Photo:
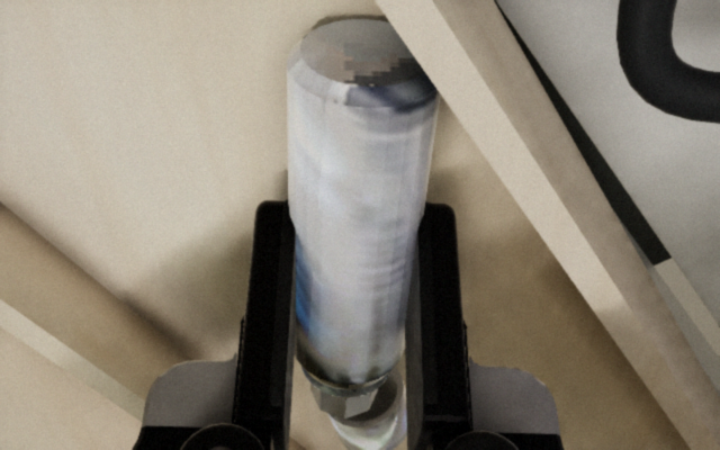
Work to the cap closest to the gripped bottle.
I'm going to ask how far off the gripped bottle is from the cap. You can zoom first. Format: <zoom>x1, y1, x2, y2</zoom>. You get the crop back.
<zoom>180, 150, 480, 450</zoom>
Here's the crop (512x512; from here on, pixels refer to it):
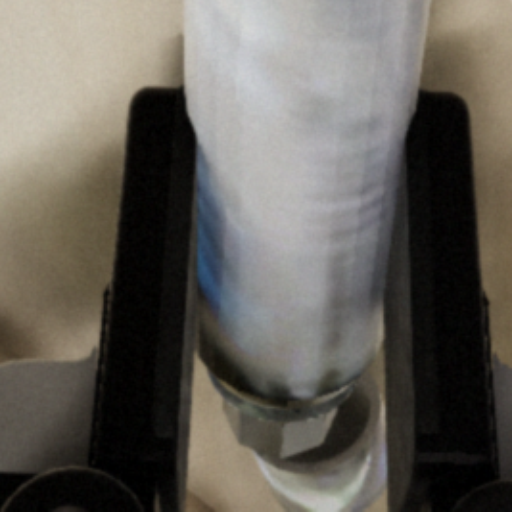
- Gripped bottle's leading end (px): [279, 410]
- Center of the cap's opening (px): [311, 410]
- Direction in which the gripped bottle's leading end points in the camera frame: [-0.05, 0.74, 0.67]
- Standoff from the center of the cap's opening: 8.4 mm
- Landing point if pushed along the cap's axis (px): [294, 446]
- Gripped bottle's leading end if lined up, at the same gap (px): [298, 373]
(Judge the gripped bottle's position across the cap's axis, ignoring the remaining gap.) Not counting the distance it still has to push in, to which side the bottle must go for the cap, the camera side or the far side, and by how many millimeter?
To the far side, 4.0 mm.
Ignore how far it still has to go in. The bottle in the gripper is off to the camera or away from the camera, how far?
To the camera, 4.0 mm.
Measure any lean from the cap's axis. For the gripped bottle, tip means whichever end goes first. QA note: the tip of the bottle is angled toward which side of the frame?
Left
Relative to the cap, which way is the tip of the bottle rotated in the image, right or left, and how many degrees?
Left, 15 degrees
